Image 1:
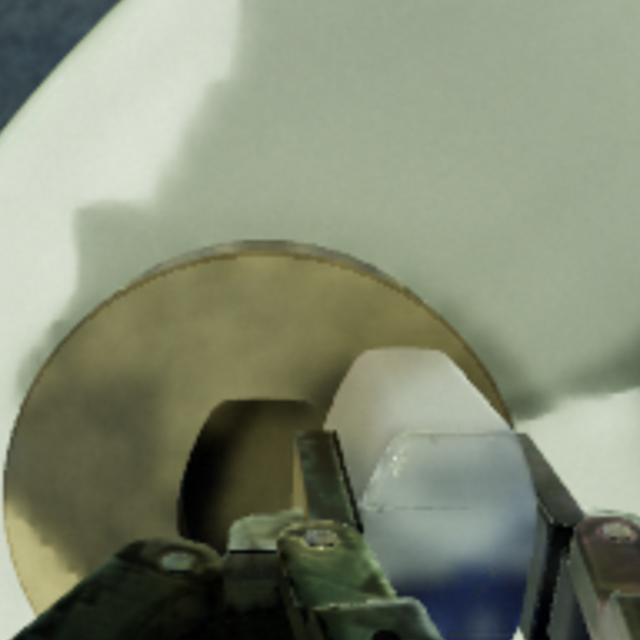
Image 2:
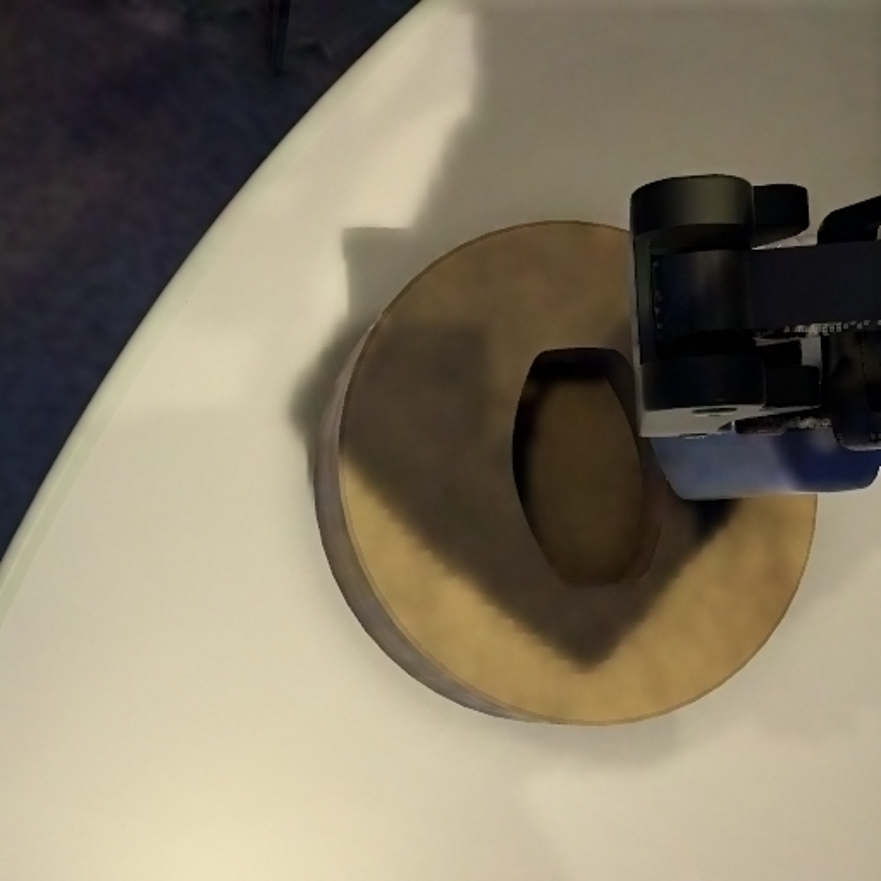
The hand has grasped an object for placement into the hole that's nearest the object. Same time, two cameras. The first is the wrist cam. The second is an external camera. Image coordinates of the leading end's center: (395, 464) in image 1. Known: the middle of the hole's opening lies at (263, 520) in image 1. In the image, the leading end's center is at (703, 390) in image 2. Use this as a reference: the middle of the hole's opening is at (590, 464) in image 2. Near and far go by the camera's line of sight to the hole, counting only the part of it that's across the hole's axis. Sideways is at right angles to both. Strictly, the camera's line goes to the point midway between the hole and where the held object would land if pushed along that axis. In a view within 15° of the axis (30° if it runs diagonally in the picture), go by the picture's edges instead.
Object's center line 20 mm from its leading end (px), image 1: (415, 511)
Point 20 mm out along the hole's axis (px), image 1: (262, 560)
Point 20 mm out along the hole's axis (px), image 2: (630, 446)
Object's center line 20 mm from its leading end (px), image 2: (756, 378)
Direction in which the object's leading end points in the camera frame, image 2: [-0.33, 0.08, 0.94]
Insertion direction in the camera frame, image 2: [-0.26, 0.18, 0.95]
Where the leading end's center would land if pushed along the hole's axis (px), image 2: (692, 395)
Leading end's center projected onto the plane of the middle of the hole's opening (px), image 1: (392, 456)
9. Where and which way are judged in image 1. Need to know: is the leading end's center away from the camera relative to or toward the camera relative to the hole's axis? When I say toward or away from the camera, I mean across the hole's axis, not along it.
Toward
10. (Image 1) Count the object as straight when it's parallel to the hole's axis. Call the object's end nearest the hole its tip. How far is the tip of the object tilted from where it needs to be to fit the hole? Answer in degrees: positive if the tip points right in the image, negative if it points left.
-2°
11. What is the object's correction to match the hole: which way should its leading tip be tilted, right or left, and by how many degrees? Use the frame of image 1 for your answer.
Right, 2 degrees
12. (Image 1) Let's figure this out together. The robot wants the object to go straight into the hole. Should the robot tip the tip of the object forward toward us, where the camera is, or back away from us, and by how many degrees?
Back away from us, 7 degrees.
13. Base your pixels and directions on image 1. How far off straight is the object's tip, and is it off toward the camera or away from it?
7°, toward the camera
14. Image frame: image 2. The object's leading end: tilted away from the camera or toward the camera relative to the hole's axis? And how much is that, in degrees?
1° toward
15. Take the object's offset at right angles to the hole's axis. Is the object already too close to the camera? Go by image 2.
No
